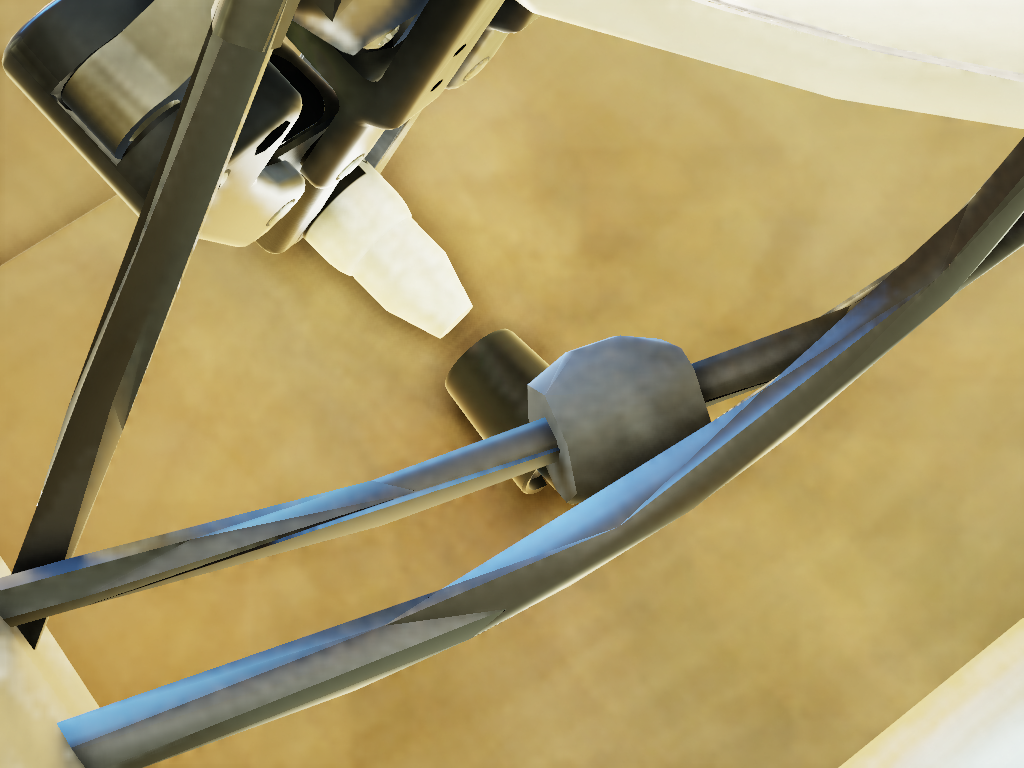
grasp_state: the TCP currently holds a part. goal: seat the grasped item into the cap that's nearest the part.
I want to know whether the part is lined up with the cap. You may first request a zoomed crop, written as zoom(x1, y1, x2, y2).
zoom(330, 150, 600, 420)
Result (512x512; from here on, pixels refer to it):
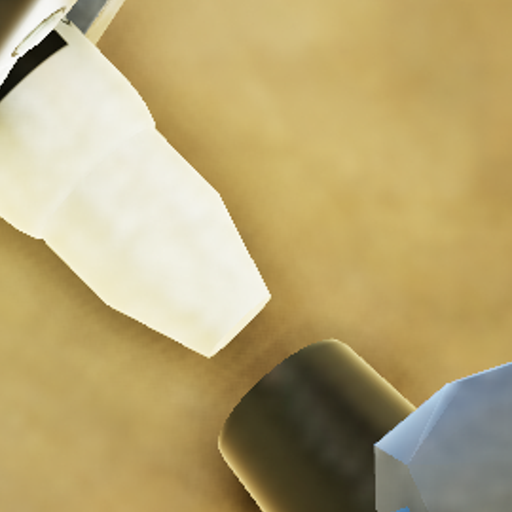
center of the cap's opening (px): (282,398)
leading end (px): (239,326)
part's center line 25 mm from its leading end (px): (48,133)
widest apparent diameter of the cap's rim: 159 px
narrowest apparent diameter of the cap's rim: 50 px
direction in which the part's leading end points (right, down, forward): [0.70, 0.71, -0.04]
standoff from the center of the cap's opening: 6.5 mm
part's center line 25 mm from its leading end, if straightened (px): (70,140)
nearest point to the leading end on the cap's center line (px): (238,349)
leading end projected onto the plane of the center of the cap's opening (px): (284,376)

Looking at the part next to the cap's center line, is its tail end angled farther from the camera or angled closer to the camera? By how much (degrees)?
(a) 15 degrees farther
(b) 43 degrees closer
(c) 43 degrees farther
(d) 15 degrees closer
d

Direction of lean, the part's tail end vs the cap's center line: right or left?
left

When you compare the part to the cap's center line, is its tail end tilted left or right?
left

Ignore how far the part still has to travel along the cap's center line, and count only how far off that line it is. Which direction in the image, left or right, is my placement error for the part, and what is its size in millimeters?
Right, 1.5 mm

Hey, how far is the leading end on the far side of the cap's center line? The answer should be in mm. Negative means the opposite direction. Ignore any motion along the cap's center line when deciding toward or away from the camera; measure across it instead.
-4.4
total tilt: 15 degrees
